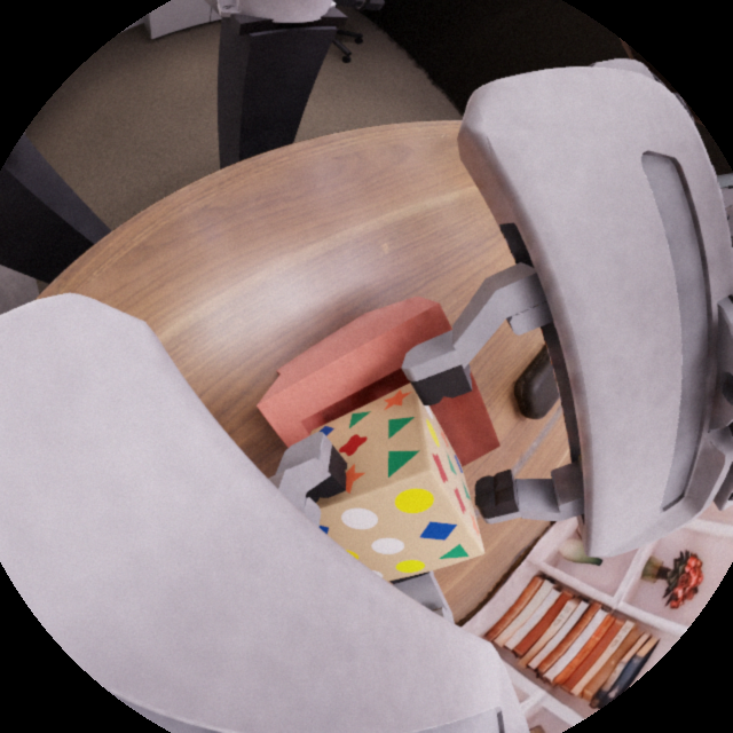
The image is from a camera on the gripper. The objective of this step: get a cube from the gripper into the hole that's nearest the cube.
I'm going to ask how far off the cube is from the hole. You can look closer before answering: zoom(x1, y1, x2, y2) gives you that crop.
zoom(240, 260, 570, 590)
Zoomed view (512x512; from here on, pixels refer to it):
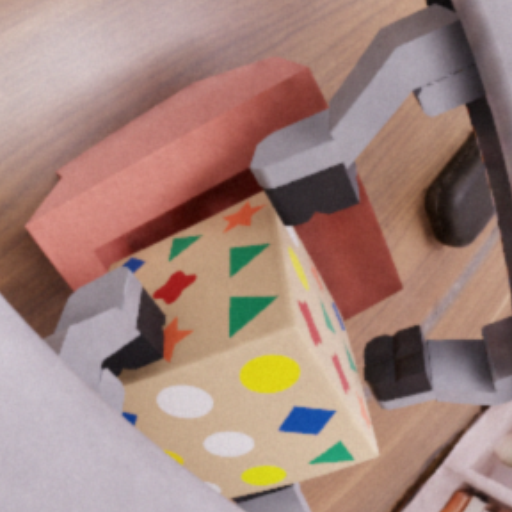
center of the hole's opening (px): x=216, y=280
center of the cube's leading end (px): x=230, y=293
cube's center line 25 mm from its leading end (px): x=230, y=349
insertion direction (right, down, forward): [-0.02, -0.30, 0.95]
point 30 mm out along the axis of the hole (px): x=223, y=338
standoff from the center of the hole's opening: 4.5 mm
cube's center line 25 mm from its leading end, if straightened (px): x=238, y=343
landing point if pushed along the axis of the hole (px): x=229, y=286
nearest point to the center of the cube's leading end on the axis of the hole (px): x=217, y=287

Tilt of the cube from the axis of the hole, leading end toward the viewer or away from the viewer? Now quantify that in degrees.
4° toward

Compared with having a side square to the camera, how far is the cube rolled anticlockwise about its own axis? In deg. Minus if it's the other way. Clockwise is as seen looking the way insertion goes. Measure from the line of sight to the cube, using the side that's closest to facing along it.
29

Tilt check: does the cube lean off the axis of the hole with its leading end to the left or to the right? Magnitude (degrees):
6° right

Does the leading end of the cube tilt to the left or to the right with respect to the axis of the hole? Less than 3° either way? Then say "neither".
right

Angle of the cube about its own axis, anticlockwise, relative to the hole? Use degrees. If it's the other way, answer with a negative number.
1

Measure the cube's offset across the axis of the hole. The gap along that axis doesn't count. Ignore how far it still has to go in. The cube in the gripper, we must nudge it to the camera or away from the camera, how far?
To the camera, 3.2 mm.

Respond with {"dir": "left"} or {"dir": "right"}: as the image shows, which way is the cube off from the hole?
{"dir": "right"}

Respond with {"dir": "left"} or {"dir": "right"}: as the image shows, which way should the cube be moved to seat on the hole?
{"dir": "left"}
